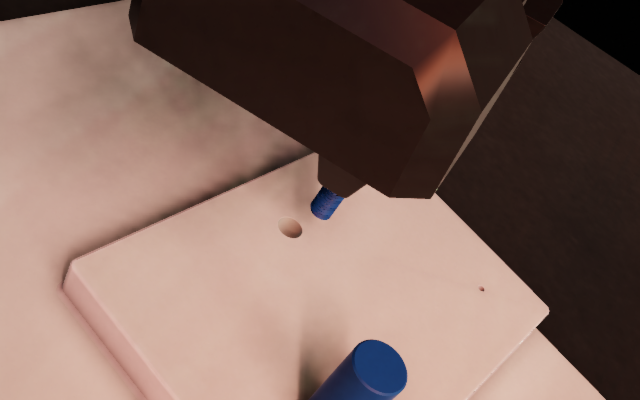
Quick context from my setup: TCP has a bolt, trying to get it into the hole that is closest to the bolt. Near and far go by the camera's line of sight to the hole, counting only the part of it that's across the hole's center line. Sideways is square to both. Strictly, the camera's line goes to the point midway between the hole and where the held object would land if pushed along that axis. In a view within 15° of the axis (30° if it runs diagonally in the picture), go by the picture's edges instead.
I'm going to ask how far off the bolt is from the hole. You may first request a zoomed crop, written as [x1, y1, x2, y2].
[250, 160, 350, 260]
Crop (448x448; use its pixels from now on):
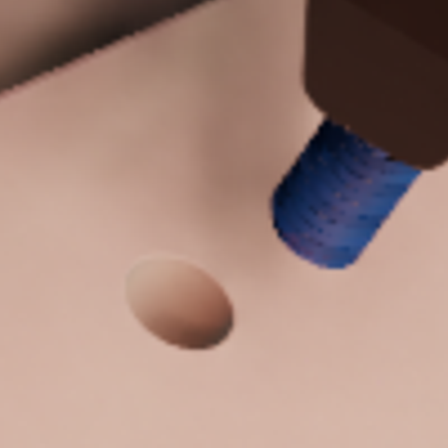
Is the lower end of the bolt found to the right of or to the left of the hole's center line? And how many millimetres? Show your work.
Bottom at (315, 225), hole at (180, 301)
Gap along the axis ≈ 14.6 mm
Pushed straight in, it lands at (237, 342)
Its miss has a component of 69.8 px to the right
Scale that way ≈ 12.86 px/mm
Offset = 69.8 / 12.86 = 5.4 mm
Answer: 5.4 mm right
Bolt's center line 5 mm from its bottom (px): (344, 184)
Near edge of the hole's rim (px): (157, 335)
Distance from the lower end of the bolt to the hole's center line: 5.4 mm
